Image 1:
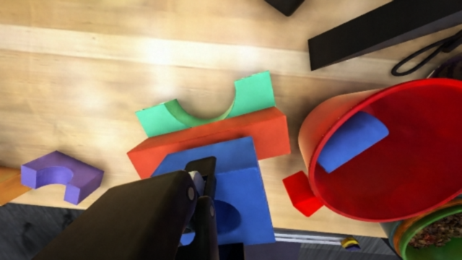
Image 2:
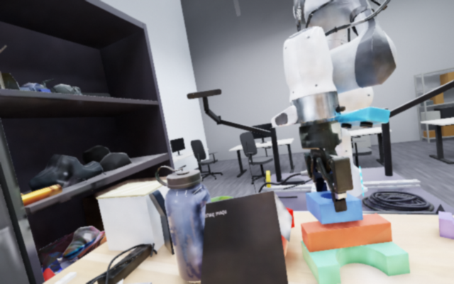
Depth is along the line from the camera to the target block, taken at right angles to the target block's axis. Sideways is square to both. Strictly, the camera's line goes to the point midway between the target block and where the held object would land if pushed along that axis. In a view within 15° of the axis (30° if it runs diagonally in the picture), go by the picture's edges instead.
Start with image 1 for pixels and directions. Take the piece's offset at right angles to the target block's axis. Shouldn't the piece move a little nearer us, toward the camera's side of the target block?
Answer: Yes

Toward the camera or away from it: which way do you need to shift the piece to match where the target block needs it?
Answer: Toward

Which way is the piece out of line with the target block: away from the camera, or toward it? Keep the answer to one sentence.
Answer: It is out of line away from the camera.

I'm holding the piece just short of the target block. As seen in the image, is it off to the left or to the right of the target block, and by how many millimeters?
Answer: To the right, 17.9 mm

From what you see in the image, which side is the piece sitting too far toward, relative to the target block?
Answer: The right

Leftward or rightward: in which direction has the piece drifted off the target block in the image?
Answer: Rightward

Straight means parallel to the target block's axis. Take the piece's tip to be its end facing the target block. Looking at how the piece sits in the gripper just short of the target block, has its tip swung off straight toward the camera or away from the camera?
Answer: Its tip has swung 4.7° toward the camera.

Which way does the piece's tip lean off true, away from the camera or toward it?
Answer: Toward
